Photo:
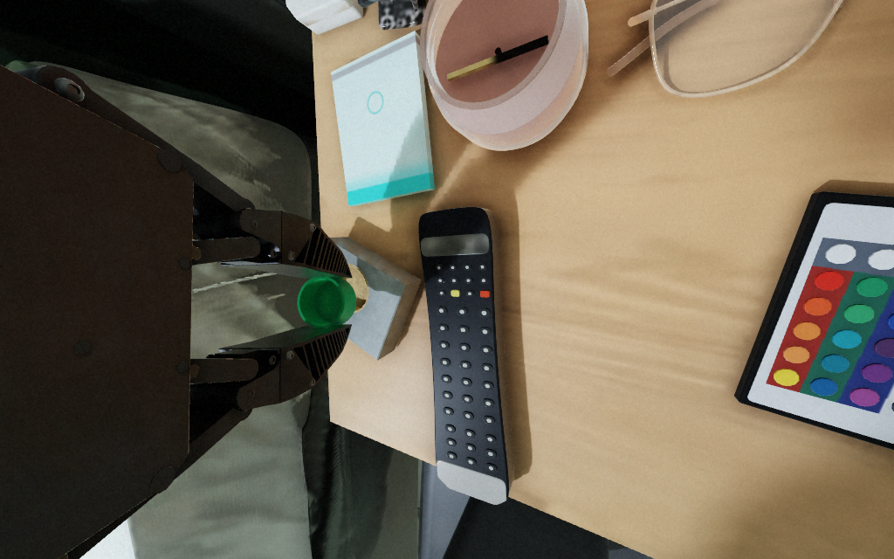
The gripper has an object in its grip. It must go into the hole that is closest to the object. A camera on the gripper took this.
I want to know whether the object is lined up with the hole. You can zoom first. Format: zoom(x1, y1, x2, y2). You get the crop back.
zoom(260, 220, 400, 360)
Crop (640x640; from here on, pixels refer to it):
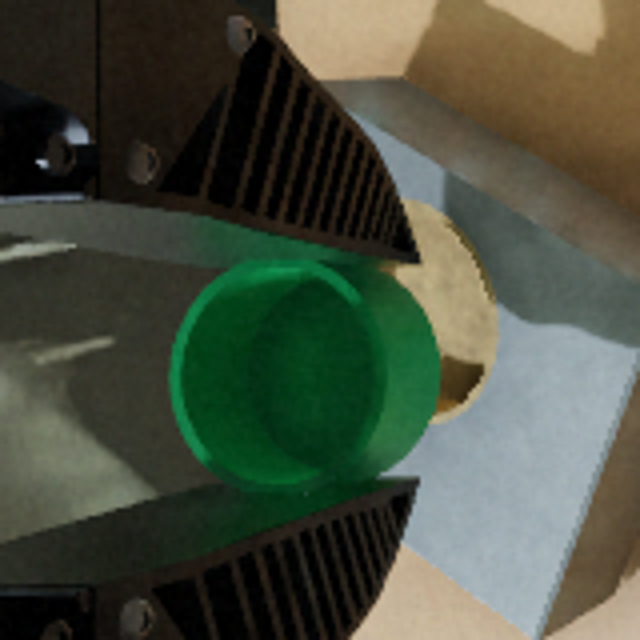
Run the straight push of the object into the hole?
No. Tilt the object's tail end 7.5° down in the image and 17.2° away from the camera, pivoting on its leading end. Move the object 6 mm up in the image and 7 mm away from the camera. Then guide it straight in.
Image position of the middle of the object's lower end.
(343, 372)
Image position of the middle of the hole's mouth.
(407, 312)
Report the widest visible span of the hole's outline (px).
214
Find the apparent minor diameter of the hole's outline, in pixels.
158
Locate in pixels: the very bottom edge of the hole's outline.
(436, 415)
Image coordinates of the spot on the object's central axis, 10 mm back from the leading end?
(300, 374)
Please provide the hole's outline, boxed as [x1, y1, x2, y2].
[328, 206, 491, 415]
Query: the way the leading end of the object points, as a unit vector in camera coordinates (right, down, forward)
[0.19, 0.04, 0.98]
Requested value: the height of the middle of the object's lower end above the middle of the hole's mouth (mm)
21
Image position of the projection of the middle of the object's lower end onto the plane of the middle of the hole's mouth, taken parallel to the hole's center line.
(448, 341)
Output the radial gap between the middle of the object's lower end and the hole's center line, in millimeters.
9
